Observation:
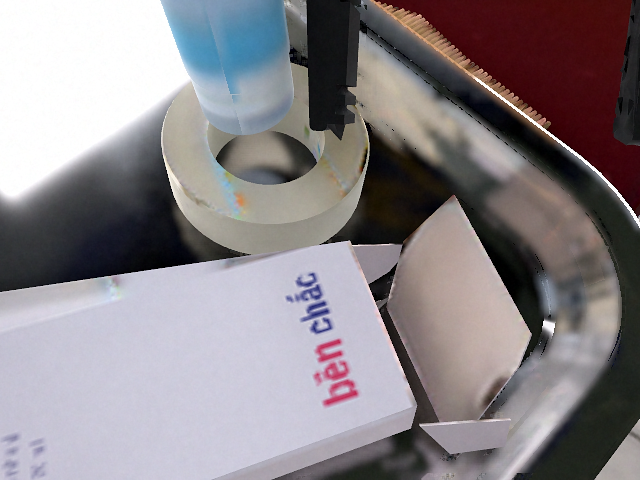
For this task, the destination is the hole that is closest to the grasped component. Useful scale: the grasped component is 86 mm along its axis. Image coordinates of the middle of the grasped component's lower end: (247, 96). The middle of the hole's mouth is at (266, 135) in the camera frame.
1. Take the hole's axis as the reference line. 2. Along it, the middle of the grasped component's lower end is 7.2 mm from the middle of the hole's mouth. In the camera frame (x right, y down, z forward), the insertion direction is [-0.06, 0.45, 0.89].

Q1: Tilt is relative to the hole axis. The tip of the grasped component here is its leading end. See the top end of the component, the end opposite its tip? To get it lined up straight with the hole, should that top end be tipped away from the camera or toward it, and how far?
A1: Away from the camera, 2 degrees.
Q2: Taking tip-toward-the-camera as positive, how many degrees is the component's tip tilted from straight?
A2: -2 degrees
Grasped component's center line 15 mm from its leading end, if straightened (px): (244, 48)
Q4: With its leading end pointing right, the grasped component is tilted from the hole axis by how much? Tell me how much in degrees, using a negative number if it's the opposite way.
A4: +7
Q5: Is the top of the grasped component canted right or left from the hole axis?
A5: Left
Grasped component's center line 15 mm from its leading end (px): (236, 51)
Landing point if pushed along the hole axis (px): (248, 115)
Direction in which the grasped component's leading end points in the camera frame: [0.05, 0.41, 0.91]
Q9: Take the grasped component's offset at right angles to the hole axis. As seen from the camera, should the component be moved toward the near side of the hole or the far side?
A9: near
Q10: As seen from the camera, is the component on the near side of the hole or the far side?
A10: far
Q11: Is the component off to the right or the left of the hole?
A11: It's off to the left.
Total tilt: 7 deg
